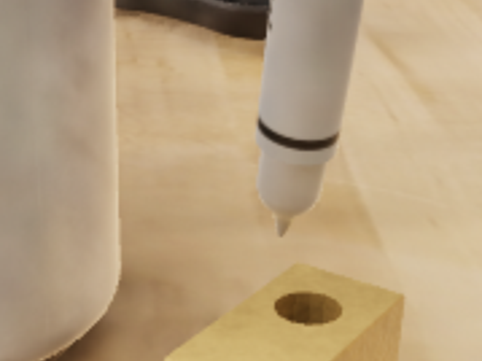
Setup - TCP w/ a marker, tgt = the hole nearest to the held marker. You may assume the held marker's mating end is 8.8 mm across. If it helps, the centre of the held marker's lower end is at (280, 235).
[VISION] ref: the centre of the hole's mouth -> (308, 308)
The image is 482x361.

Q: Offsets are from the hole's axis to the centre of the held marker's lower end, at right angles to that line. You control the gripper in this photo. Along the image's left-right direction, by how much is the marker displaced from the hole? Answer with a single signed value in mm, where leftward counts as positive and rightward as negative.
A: +4.4 mm

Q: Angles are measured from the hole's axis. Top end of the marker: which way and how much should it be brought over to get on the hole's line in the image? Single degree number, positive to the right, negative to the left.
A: -5°

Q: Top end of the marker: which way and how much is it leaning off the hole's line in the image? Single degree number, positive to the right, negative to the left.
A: 5°

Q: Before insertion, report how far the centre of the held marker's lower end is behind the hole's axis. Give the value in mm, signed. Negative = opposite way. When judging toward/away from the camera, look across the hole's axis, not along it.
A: 5.5

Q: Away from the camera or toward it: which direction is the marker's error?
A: Away from the camera.

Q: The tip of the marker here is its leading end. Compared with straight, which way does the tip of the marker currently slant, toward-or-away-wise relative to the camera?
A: Away from the camera

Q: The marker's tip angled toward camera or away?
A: away
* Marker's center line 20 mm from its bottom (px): (301, 106)
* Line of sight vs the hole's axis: 62°
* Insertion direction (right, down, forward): [-0.07, 0.85, 0.53]
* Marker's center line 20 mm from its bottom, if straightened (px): (288, 90)
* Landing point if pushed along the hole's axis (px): (277, 287)
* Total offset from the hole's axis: 7.0 mm
